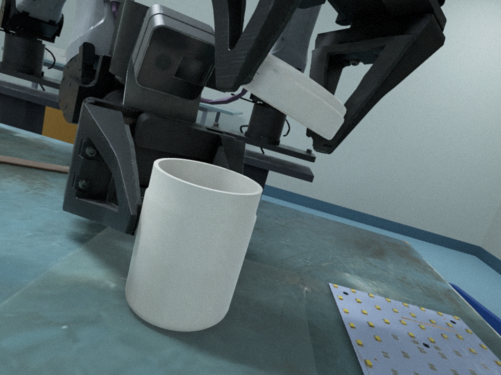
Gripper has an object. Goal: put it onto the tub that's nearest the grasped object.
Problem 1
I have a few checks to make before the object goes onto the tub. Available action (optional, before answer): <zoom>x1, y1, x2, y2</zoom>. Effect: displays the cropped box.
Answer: <zoom>60, 0, 370, 310</zoom>
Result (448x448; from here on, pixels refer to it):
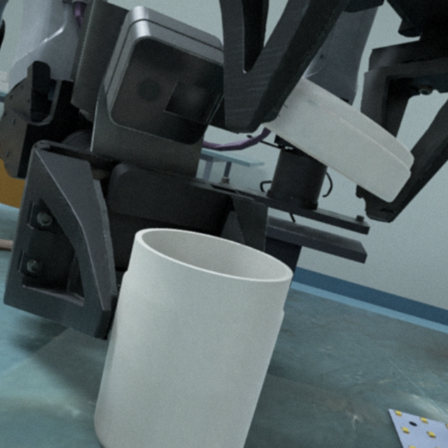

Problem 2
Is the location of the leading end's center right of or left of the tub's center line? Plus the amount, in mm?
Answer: right, 21.1 mm

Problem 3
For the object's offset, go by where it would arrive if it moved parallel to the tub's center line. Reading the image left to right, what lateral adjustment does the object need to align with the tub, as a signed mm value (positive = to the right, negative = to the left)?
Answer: -21.1 mm

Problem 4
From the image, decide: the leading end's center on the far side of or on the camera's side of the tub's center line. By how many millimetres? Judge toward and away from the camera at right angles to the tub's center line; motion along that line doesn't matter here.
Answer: far side, 5.2 mm

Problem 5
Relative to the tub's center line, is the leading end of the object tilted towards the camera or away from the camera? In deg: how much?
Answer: 0°

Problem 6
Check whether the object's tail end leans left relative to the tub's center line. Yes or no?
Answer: no

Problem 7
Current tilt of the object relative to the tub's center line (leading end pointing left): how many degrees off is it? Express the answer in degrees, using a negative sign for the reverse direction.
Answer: 16

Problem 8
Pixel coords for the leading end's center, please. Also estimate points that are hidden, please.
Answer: (309, 153)

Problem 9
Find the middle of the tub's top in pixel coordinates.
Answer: (216, 252)

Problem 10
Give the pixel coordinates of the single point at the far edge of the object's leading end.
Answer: (304, 152)

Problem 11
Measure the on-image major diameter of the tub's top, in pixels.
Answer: 161 px

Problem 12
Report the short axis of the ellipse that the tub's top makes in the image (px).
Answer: 36 px

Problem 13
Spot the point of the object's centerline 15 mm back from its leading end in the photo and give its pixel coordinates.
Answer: (334, 112)

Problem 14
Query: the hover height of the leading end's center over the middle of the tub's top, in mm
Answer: 39.4 mm

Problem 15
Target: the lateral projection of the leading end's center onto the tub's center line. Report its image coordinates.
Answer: (246, 135)

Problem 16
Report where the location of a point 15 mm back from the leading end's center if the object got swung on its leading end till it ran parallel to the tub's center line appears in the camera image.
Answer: (322, 107)

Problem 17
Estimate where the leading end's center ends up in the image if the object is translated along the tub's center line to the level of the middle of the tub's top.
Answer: (277, 265)

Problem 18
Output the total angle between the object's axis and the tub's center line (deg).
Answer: 16°
